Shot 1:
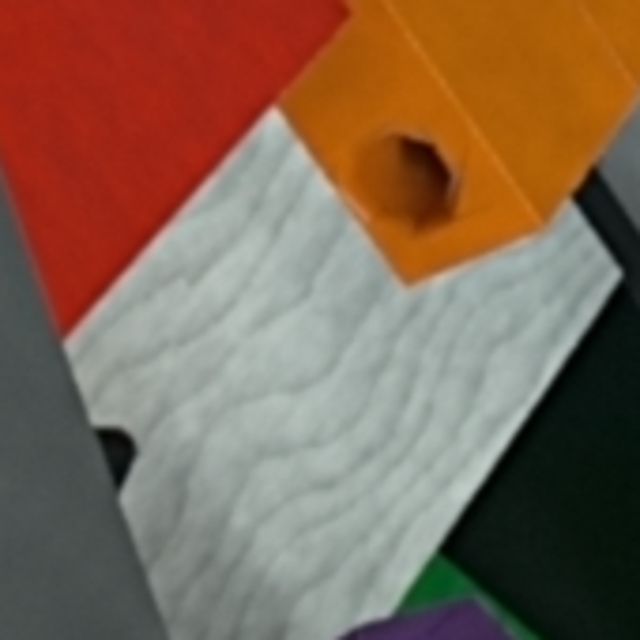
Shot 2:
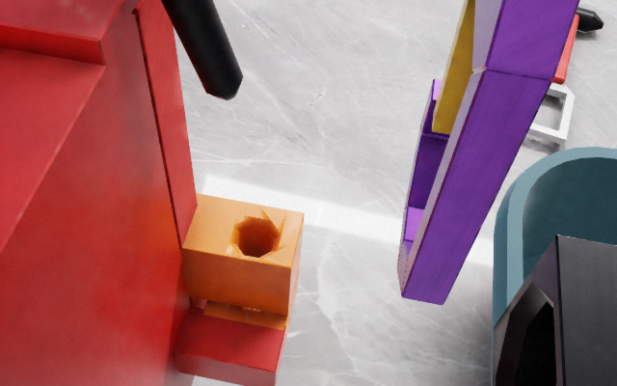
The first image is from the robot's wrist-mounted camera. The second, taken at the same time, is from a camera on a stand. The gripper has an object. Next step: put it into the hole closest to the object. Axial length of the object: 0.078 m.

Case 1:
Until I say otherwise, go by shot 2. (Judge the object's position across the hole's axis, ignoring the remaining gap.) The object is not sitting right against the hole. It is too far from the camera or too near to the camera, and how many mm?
Too far from the camera, by 1.0 mm.

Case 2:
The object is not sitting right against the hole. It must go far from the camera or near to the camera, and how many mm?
Near to the camera, by 1.0 mm.

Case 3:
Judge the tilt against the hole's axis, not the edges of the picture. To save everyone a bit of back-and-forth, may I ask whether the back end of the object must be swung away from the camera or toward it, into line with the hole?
Away

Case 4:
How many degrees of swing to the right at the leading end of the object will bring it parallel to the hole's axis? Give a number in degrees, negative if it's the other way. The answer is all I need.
-13.9

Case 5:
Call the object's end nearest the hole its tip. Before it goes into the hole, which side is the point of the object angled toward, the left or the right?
It's angled toward the right.
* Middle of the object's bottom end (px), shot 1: x=124, y=442
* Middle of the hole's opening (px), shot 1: x=399, y=183
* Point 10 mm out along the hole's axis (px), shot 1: x=352, y=241
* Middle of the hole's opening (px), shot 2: x=255, y=238
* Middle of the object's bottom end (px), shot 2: x=228, y=93
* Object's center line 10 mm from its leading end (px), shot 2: x=211, y=55
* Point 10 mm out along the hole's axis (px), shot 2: x=255, y=214
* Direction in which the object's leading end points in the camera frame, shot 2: [0.18, 0.50, 0.85]
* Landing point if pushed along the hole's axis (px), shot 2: x=237, y=235
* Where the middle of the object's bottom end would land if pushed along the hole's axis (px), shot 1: x=371, y=147
